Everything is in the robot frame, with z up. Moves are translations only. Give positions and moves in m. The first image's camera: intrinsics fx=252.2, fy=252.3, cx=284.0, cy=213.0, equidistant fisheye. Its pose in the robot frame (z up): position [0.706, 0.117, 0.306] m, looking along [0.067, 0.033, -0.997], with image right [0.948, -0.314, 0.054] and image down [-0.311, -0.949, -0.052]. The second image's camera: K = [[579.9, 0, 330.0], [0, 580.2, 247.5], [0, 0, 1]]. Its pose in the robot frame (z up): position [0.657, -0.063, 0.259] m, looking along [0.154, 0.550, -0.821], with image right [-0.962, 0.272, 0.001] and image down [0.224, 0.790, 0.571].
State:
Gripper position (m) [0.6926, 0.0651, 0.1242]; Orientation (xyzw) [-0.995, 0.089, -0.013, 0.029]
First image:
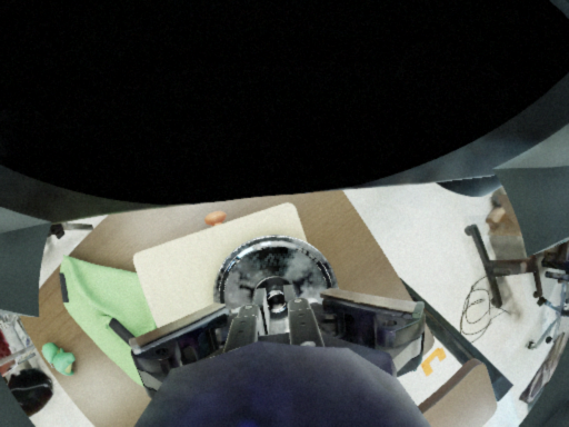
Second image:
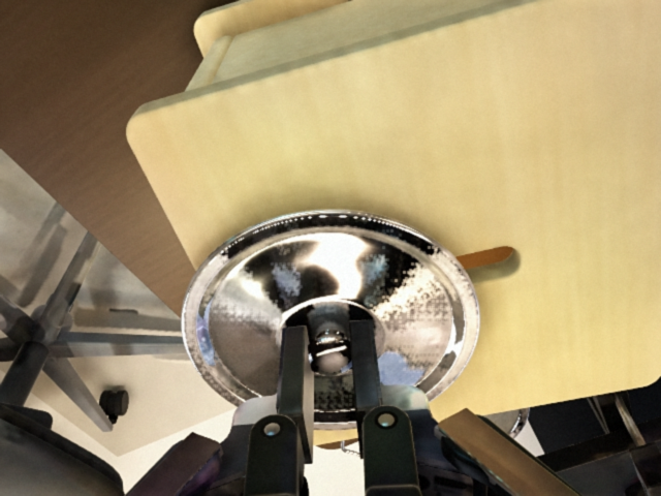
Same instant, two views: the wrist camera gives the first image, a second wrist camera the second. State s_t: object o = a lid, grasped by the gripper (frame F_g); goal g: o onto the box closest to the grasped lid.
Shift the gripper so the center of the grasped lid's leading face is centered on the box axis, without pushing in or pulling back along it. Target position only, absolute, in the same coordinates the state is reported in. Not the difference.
[0.6557, 0.0565, 0.1242]
